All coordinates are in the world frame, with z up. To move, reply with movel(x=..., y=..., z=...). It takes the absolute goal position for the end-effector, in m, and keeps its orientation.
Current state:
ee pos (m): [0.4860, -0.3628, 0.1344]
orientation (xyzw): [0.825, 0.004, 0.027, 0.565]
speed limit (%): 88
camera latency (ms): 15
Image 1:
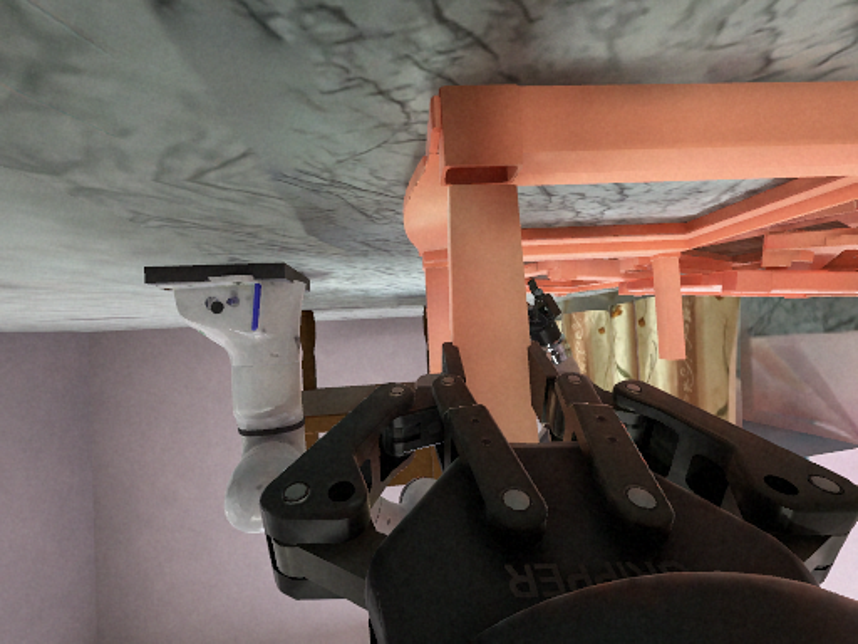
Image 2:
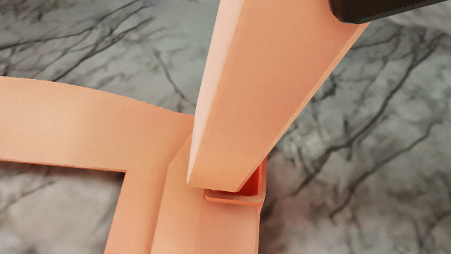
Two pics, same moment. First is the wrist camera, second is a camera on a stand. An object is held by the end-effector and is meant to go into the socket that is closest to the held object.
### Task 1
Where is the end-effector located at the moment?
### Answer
[0.4860, -0.3628, 0.1344]

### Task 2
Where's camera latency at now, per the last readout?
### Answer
15 ms

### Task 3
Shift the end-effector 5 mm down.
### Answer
movel(x=0.4860, y=-0.3628, z=0.1294)
